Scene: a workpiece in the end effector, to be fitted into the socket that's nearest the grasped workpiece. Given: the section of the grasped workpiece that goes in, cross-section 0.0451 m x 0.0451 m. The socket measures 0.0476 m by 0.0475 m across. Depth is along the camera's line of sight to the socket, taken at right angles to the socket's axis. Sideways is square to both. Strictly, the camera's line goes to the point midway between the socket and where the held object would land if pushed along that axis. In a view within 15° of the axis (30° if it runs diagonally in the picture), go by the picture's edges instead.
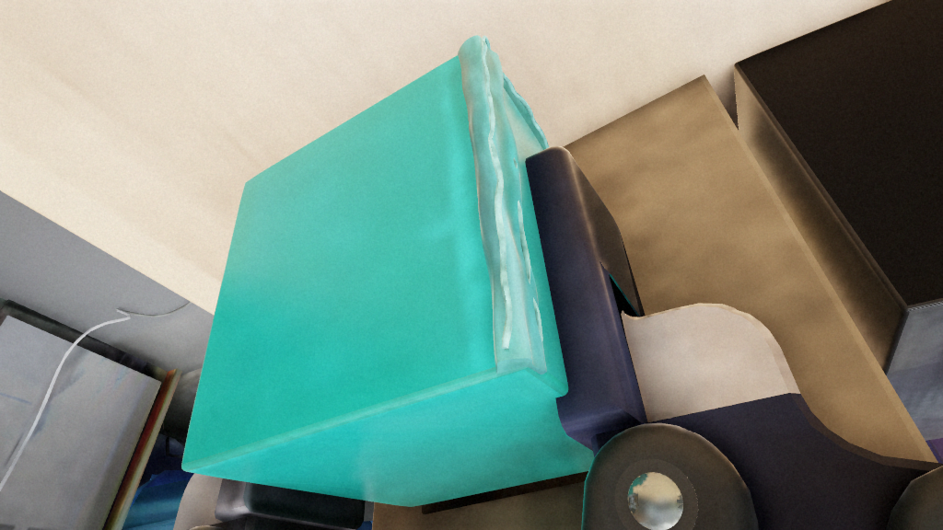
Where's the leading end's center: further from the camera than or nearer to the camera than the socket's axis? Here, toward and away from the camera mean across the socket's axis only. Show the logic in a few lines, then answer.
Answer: Leading end at [506, 355], socket at [519, 367]
Gap along the axis ≈ 8.9 mm
Pushed straight in, it lands at [529, 373]
Its miss has a component of 11.7 px nearer to the camera
Scale that way ≈ 4.11 px/mm
Offset = 11.7 / 4.11 = 2.8 mm
=> Nearer
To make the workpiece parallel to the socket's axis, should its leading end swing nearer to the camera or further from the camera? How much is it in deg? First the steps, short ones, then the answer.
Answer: If it were straight, the workpiece would be seen about 40° from end-on
It's seen about 33° from end-on
Its rear end leans 40 - 33 = 7° nearer to the camera, so its leading end points further from the camera
=> Nearer, 7°
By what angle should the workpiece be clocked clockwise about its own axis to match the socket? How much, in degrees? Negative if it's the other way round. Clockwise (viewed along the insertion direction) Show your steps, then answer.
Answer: Across its leading end, its midline runs from [408, 386] to [624, 317]
Matched to the socket, that would run from [408, 385] to [625, 318]
So it's rolled about 0°
=> 0
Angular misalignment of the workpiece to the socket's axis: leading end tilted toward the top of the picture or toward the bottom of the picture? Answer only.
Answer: Up
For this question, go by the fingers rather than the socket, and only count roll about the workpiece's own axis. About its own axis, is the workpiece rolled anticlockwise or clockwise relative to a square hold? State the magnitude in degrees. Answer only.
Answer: Anticlockwise, 1°
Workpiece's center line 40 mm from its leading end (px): [362, 254]
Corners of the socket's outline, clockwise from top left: [428, 308], [606, 233], [669, 464], [421, 515]
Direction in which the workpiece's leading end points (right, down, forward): [0.51, 0.45, 0.74]
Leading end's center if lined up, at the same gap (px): [496, 349]
